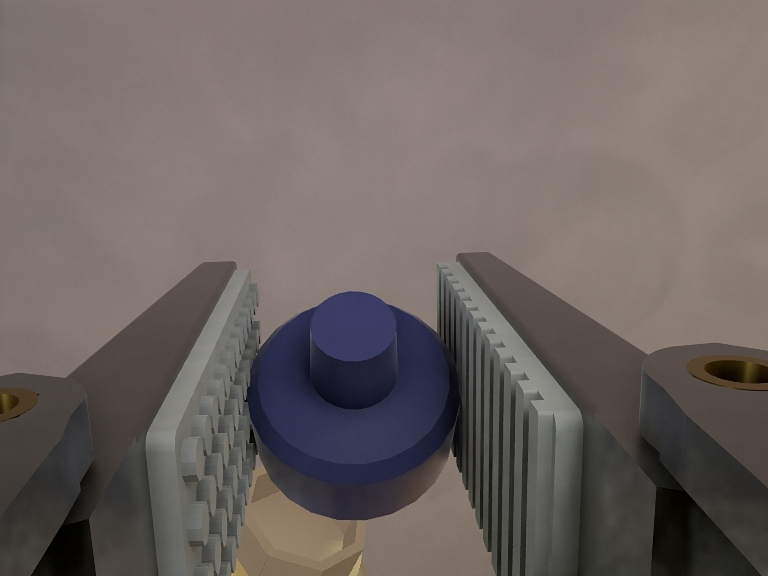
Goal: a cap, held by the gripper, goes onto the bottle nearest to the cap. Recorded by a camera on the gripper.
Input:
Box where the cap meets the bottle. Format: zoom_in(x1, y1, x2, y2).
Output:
zoom_in(170, 186, 560, 576)
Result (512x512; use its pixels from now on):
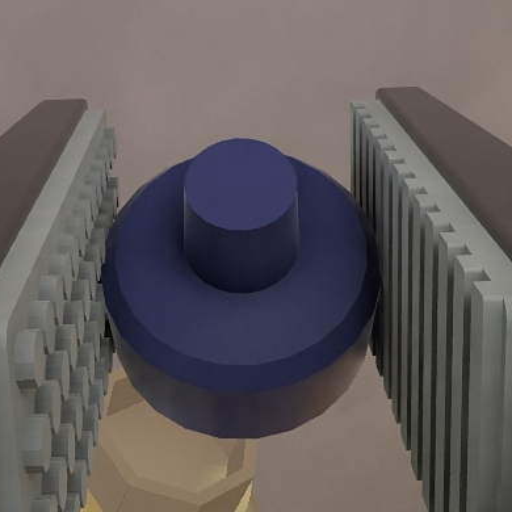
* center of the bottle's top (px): (178, 424)
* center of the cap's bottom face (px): (242, 313)
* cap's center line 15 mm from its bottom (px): (241, 230)
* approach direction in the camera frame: [-0.35, 0.78, 0.52]
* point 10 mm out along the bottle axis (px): (207, 364)
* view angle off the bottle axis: 42 degrees
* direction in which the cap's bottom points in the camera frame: [-0.02, 0.62, 0.79]
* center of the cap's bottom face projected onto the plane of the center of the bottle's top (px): (180, 443)

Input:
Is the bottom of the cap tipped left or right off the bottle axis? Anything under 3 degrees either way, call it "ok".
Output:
right

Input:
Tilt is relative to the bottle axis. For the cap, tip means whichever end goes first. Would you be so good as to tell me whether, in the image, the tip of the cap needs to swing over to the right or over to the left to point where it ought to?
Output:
It needs to swing 12° over to the left.

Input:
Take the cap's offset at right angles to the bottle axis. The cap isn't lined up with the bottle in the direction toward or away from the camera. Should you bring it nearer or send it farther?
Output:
Farther

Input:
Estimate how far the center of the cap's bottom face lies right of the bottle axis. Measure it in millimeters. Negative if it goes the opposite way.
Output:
1.1

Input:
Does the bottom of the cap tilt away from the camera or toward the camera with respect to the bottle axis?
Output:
away
